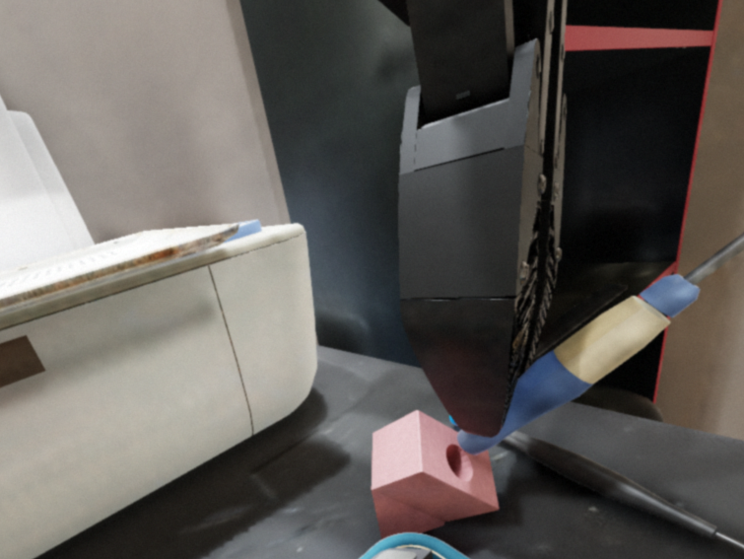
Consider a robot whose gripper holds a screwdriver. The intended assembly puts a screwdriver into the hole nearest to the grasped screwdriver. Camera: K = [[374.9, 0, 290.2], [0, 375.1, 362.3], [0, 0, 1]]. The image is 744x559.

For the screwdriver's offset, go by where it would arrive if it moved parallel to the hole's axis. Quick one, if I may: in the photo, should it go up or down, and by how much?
Down, 4.4 mm
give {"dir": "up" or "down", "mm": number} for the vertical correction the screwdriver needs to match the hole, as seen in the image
{"dir": "down", "mm": 4.4}
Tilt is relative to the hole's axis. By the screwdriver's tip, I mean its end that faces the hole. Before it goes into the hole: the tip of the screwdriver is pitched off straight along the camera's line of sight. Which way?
Away from the lens
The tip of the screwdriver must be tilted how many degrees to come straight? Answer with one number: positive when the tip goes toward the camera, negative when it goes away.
+3°
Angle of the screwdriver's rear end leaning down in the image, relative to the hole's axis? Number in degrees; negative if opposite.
-12
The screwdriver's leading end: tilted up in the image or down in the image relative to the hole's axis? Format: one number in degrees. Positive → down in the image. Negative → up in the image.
12
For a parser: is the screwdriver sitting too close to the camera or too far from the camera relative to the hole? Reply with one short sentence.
It is too far from the camera.
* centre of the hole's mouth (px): [459, 462]
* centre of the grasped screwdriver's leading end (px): [464, 446]
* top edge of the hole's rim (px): [450, 444]
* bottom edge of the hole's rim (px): [468, 480]
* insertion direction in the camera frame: [-0.52, 0.48, 0.71]
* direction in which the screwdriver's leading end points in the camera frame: [-0.40, 0.65, 0.64]
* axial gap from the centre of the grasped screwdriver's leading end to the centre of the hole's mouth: 1.6 mm
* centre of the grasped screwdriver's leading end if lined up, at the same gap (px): [463, 460]
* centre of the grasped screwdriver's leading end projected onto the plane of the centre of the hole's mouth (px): [460, 447]
